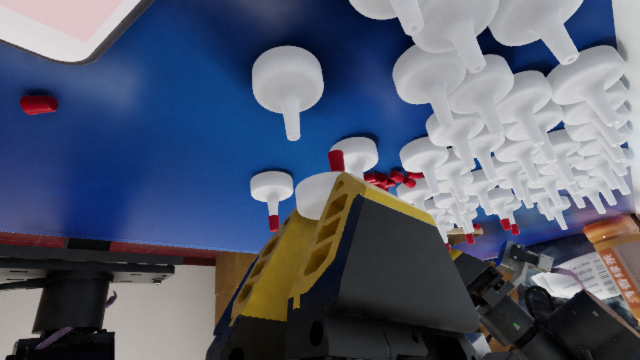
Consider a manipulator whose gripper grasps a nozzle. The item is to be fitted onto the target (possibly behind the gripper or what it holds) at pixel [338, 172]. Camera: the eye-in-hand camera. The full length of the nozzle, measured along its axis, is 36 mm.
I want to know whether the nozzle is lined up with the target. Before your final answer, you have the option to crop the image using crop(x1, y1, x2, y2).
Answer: crop(270, 140, 380, 250)
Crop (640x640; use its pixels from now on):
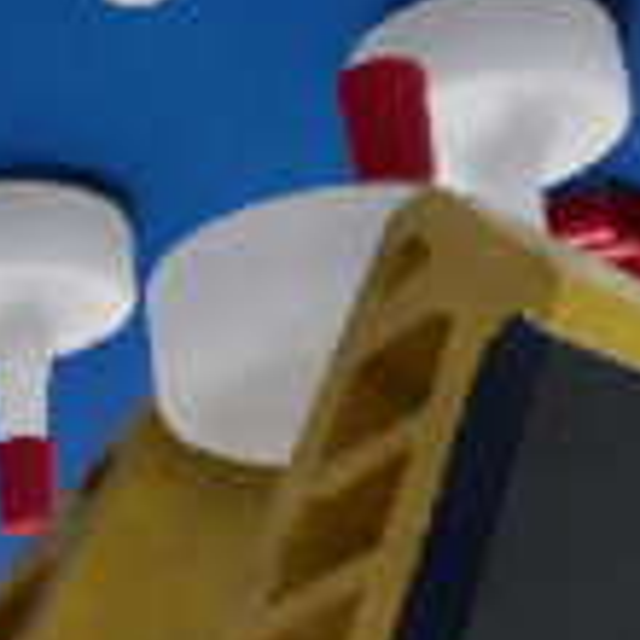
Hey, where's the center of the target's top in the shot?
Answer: [397, 188]
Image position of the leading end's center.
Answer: [338, 274]
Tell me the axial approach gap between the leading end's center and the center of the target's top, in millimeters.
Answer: 7.1 mm
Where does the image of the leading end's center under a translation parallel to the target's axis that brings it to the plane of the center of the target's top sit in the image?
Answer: [327, 199]
